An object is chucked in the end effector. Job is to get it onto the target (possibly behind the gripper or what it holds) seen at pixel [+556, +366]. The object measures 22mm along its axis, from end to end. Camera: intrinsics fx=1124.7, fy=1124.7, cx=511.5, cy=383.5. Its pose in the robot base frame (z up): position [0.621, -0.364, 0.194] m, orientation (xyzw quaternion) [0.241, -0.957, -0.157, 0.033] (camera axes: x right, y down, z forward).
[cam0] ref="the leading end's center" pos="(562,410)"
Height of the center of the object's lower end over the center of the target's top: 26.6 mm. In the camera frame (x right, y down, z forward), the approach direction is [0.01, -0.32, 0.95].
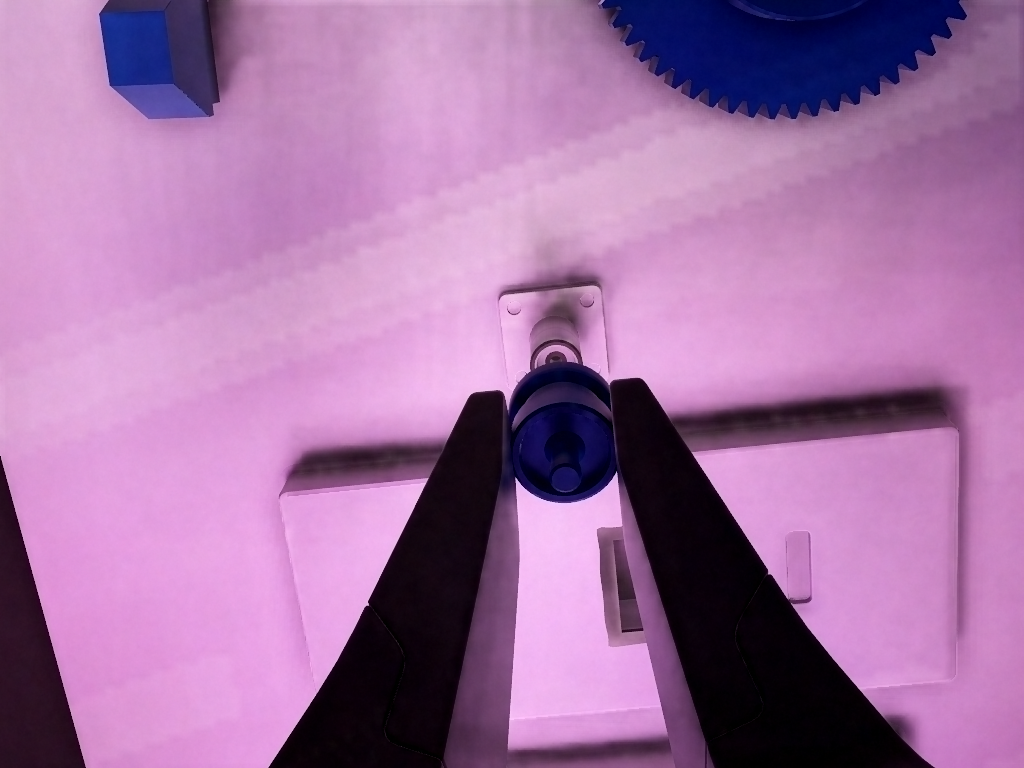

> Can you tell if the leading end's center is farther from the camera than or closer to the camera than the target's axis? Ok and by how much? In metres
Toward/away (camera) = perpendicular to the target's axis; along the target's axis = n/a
0.0021 m closer
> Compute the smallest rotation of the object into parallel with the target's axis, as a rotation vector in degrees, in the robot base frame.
[2, 0, 0]
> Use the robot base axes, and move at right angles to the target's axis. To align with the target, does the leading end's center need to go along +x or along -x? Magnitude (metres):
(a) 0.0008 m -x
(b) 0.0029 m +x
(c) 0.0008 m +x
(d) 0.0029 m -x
a
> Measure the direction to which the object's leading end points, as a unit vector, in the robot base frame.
[0.00, -0.03, -1.00]
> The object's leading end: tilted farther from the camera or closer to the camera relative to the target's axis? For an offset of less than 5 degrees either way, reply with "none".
none
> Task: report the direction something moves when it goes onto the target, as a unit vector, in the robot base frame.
[0.00, 0.00, -1.00]
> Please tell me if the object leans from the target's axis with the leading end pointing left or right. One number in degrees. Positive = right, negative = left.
1
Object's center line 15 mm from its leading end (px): (564,454)
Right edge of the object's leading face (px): (617,406)
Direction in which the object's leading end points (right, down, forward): [0.02, -0.34, 0.94]
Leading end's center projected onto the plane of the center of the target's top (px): (557,353)
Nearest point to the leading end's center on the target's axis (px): (561,424)
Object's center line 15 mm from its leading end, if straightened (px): (566,451)
